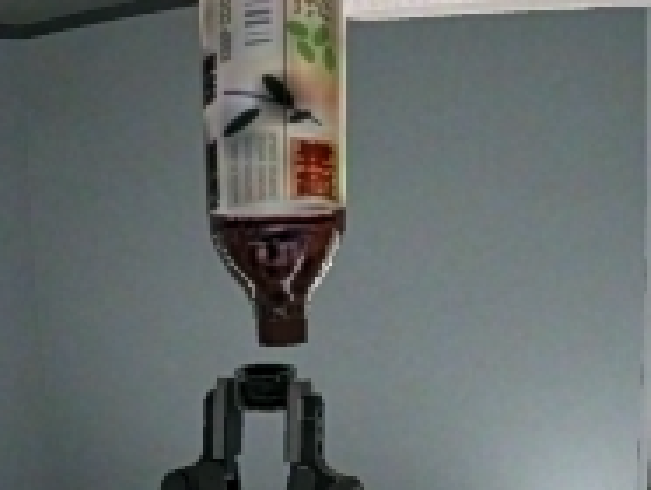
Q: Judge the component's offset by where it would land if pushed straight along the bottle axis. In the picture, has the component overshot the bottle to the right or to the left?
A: It has overshot to the left.
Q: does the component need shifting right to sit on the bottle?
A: yes
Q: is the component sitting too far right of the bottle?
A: no
